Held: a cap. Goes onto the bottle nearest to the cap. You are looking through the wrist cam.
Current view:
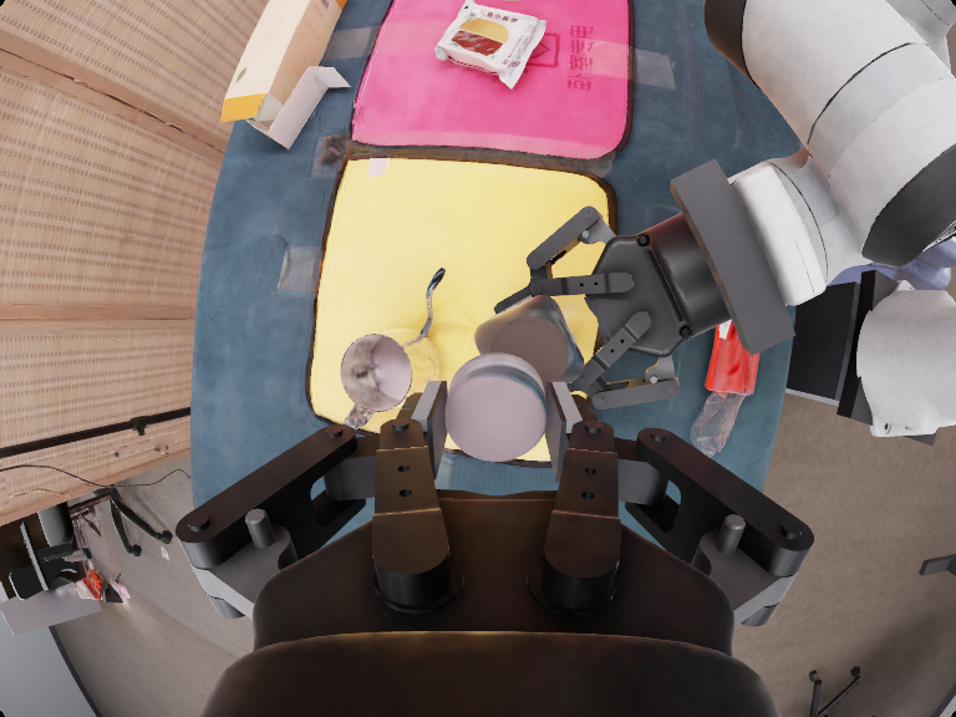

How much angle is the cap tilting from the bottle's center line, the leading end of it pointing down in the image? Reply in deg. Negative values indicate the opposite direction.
-20
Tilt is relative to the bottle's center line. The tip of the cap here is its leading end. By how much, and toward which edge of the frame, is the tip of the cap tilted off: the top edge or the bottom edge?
20° toward the top edge
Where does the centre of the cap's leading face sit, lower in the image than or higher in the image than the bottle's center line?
lower
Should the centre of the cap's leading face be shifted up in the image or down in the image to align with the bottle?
up
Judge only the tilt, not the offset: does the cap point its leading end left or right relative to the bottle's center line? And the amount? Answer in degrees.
5° left
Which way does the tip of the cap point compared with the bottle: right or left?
Left
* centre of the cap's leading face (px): [496, 396]
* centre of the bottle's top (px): [529, 357]
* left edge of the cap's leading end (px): [449, 396]
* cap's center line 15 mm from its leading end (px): [496, 415]
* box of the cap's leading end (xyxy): [449, 351, 544, 435]
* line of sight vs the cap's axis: 29°
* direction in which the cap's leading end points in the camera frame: [0.05, -0.40, 0.91]
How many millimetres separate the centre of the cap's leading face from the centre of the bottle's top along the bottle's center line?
Can't tell exactly when looking along the axis: roughly 0 to 18 mm. A look from the side would settle it.
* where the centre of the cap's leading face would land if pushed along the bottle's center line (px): [498, 393]
